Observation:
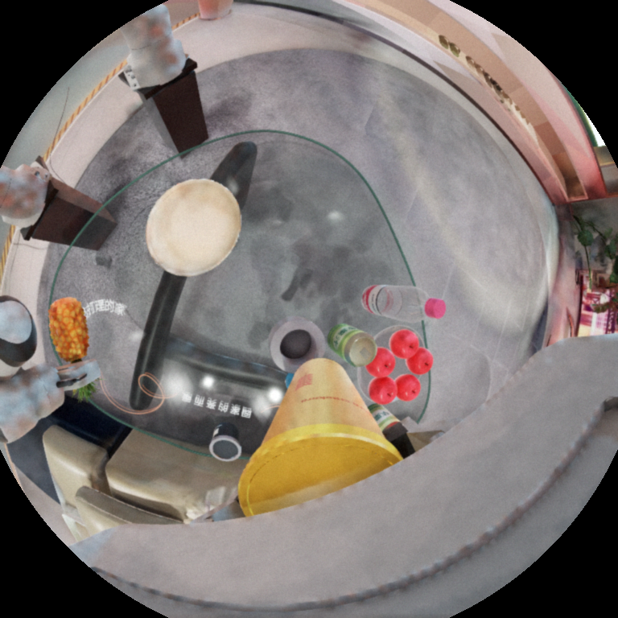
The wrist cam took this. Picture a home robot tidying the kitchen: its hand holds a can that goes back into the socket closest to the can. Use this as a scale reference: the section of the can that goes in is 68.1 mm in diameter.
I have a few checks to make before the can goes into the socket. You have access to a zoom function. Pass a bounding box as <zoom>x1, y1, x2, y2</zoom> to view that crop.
<zoom>230, 230, 520, 520</zoom>
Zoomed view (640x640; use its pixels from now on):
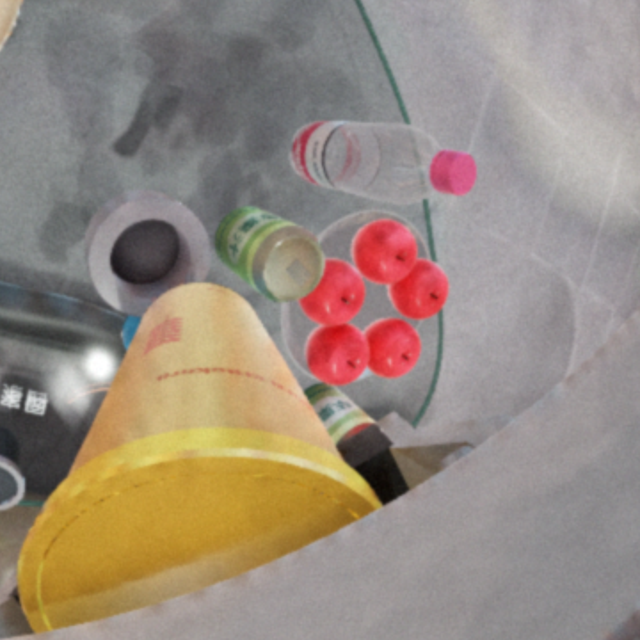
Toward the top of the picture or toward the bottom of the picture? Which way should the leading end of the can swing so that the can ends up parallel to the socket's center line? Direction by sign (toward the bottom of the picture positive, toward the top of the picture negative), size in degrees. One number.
-10.2
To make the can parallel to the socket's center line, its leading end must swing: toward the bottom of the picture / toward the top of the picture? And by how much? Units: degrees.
10.2 degrees up
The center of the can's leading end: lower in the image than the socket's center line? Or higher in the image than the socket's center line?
higher
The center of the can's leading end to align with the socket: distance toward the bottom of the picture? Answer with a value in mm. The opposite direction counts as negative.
+3.9
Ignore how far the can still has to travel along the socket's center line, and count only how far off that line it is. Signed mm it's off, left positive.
11.2 mm
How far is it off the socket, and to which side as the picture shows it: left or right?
11.2 mm to the left
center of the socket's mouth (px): [150, 259]
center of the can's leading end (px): [200, 343]
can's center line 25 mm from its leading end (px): [200, 356]
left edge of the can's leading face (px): [137, 345]
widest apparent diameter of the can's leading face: 126 px
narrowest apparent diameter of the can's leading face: 119 px
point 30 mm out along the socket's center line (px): [158, 269]
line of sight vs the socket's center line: 19.4 degrees
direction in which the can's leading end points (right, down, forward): [0.04, 0.07, 1.00]
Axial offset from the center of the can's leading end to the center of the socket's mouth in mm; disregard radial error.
Hard to tell from this far: roughly 145 to 192 mm. A closer look would help.
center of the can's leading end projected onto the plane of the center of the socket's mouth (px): [138, 255]
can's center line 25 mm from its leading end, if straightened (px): [214, 363]
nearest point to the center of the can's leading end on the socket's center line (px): [219, 347]
